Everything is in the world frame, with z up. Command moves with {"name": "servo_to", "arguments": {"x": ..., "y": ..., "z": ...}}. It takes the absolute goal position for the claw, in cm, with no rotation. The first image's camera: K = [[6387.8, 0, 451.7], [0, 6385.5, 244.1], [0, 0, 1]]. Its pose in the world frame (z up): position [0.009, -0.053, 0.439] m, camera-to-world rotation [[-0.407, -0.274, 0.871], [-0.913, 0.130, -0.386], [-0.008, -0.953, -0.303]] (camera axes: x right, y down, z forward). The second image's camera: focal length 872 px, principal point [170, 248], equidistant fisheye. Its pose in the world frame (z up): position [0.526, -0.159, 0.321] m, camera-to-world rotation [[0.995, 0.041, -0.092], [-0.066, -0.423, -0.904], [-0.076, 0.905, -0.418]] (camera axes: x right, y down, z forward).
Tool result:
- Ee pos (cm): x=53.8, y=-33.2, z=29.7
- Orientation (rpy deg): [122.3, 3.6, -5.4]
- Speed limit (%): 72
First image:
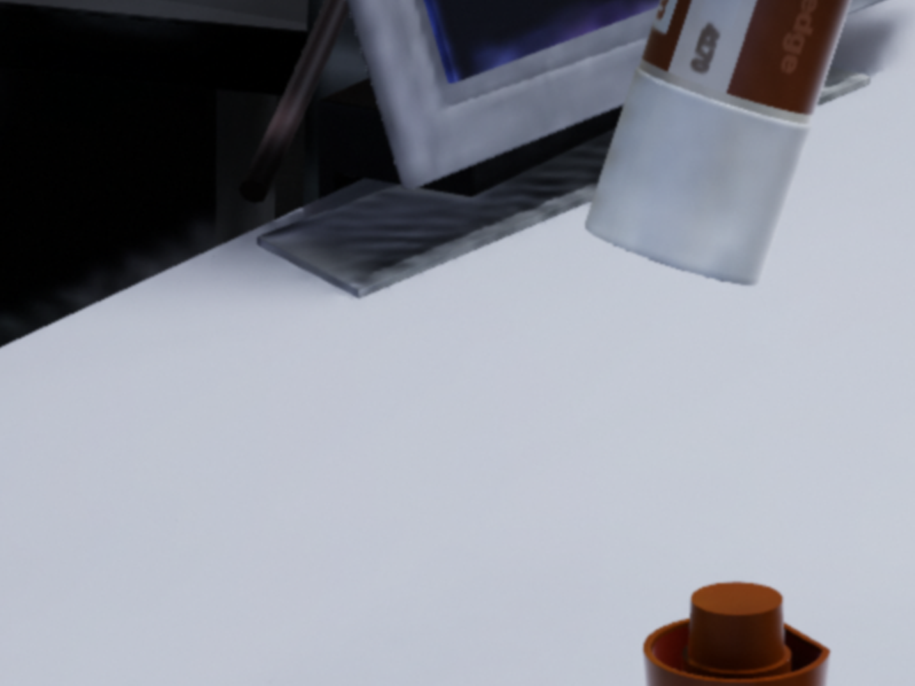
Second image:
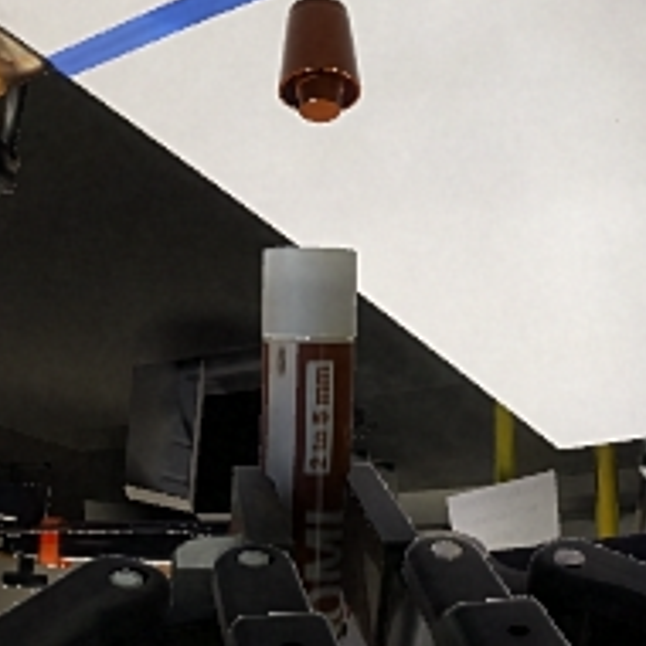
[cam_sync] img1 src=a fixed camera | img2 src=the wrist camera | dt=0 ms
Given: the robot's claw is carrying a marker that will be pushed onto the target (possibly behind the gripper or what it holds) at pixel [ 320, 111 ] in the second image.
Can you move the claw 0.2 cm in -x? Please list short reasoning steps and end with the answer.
Now at x=53.8, y=-33.2, z=29.7
Move by x=-0.2, y=0.0, z=0.0
x: 53.8 - 0.2 = 53.6
y: -33.2 + 0.0 = -33.2
z: 29.7 + 0.0 = 29.7
Final answer: {"name": "servo_to", "arguments": {"x": 53.6, "y": -33.2, "z": 29.7}}
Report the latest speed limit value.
72%
